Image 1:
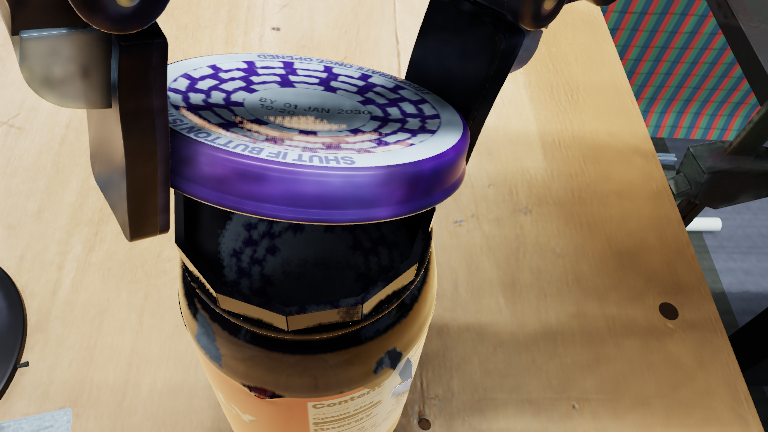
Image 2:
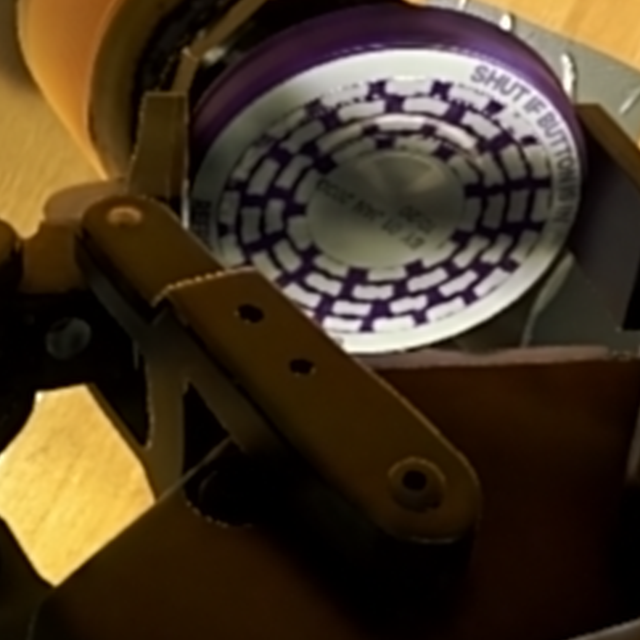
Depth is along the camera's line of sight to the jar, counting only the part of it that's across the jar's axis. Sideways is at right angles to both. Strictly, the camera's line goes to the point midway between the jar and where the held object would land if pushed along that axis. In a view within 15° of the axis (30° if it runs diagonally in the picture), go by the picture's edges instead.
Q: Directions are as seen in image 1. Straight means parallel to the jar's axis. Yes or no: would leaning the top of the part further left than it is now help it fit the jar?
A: yes

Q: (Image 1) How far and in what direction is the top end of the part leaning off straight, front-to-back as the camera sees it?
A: 25° away from the camera

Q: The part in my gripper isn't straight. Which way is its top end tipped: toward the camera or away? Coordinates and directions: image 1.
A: Away from the camera.

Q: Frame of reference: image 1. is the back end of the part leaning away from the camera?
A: yes
